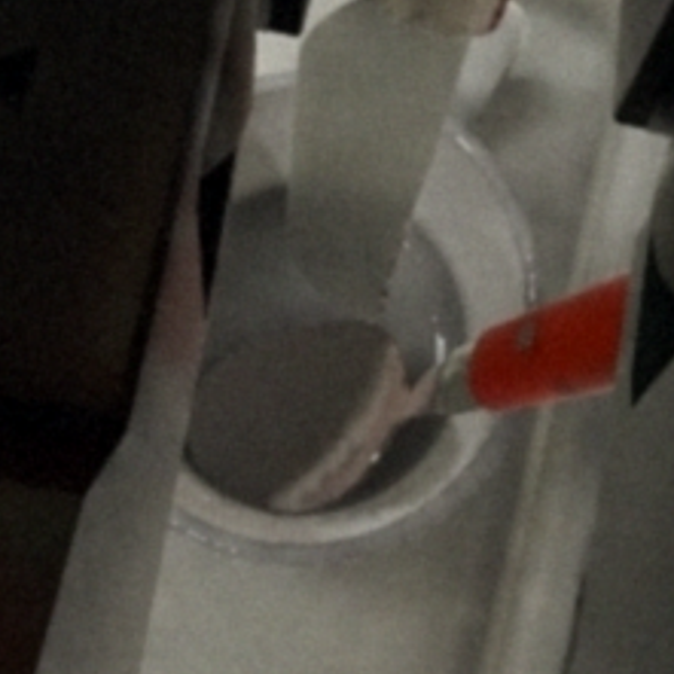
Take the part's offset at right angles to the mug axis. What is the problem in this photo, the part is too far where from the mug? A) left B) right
B

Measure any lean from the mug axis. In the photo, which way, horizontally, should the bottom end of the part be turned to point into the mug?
Right

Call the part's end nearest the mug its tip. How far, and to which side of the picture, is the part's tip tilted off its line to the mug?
2° to the left

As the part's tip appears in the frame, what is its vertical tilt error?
Tip tilted down

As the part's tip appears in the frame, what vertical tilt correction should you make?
Tip tilted up

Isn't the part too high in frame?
No
